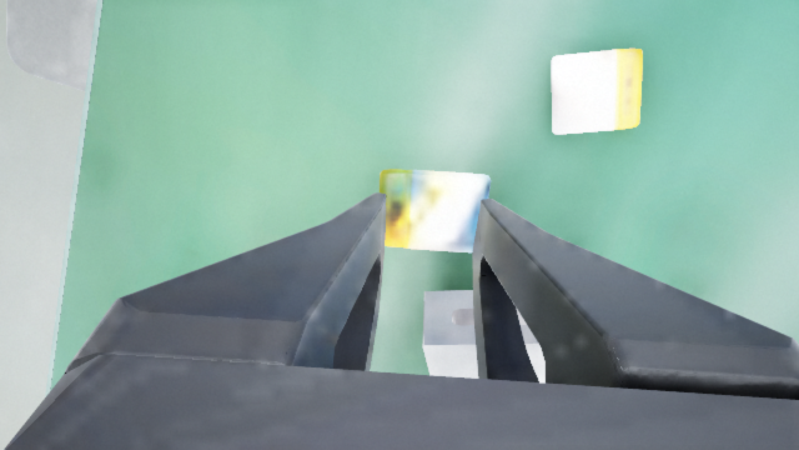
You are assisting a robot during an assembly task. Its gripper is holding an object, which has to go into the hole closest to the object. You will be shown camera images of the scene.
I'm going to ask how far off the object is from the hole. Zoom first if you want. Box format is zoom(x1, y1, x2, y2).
zoom(230, 110, 560, 440)
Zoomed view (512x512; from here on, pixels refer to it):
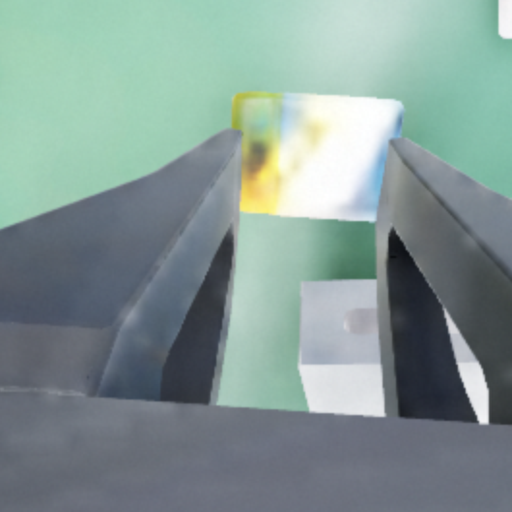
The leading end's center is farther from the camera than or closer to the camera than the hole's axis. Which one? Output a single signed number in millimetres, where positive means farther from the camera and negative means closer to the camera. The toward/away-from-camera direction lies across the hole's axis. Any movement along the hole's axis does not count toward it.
1.8
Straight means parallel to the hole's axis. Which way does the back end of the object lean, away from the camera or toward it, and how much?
Away from the camera, 11 degrees.
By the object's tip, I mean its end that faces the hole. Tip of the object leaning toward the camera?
Yes
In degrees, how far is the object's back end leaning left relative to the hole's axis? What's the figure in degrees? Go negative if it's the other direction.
-10
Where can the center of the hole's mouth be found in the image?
(413, 319)
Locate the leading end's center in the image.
(307, 214)
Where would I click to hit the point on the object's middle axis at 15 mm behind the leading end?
(314, 137)
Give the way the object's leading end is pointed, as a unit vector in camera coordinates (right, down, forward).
[-0.03, 0.75, 0.66]
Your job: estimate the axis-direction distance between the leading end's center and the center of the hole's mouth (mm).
33.7
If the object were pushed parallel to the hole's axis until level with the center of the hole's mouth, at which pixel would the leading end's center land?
(326, 318)
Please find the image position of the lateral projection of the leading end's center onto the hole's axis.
(412, 213)
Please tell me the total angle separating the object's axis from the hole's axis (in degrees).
15
